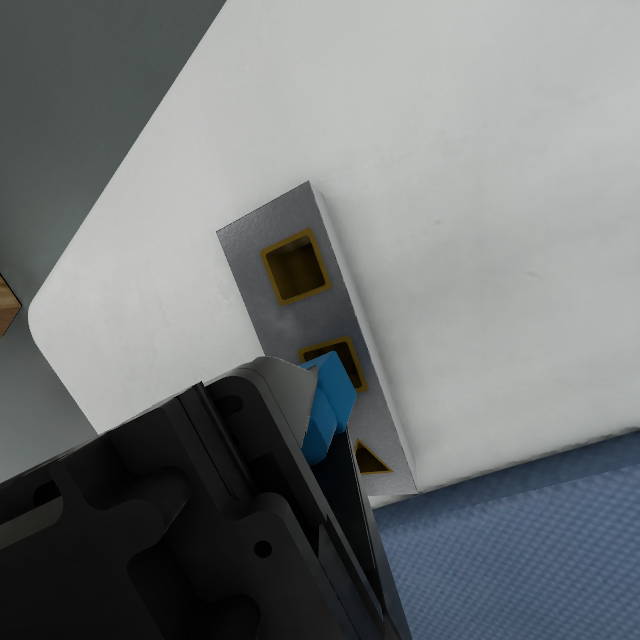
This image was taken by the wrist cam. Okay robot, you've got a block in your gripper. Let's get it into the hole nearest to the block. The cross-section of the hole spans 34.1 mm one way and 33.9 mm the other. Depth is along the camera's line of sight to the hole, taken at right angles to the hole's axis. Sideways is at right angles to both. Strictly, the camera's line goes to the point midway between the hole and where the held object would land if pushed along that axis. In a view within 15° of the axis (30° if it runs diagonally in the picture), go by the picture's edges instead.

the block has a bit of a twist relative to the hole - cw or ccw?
ccw
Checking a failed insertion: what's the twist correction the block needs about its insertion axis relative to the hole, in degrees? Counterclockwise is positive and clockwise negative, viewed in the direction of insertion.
-7°
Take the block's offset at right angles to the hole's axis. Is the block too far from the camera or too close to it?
Too far from the camera, by 2 mm.
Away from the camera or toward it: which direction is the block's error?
Away from the camera.
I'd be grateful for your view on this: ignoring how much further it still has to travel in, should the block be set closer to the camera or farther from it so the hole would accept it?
closer
